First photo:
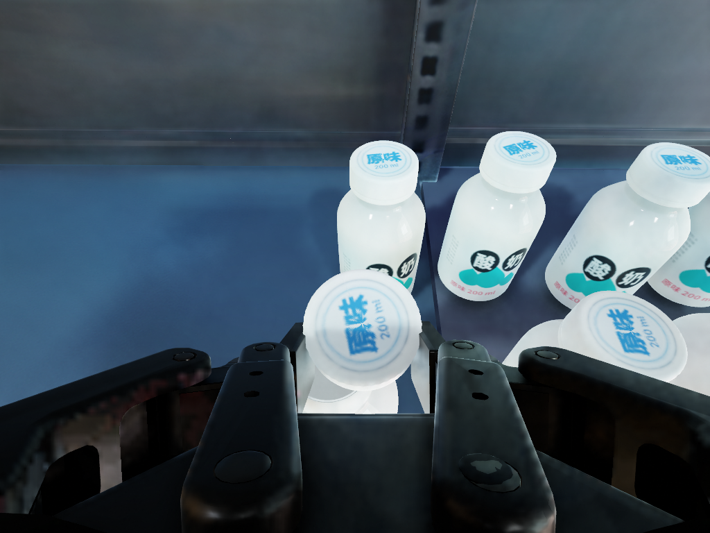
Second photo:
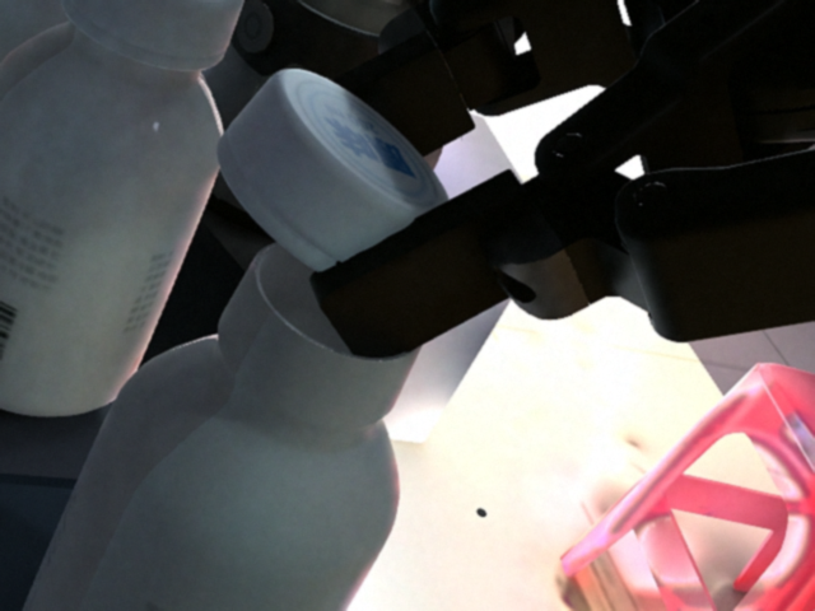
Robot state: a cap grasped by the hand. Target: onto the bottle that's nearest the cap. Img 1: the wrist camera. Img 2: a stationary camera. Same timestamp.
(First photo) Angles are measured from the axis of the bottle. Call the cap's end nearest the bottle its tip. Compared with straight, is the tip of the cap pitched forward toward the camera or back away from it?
The tip is pitched back away from the camera.
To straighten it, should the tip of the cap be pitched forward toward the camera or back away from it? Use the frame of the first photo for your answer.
The tip should be pitched forward toward the camera.
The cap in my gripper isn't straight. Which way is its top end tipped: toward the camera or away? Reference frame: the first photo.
Toward the camera.
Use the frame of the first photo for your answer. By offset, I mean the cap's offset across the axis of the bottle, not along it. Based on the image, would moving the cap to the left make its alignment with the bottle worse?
No
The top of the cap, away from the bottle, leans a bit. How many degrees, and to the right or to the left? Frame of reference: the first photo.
2° to the left
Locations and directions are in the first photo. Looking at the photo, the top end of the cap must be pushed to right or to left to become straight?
right
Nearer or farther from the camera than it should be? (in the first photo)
farther
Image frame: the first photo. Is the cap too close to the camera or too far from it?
Too far
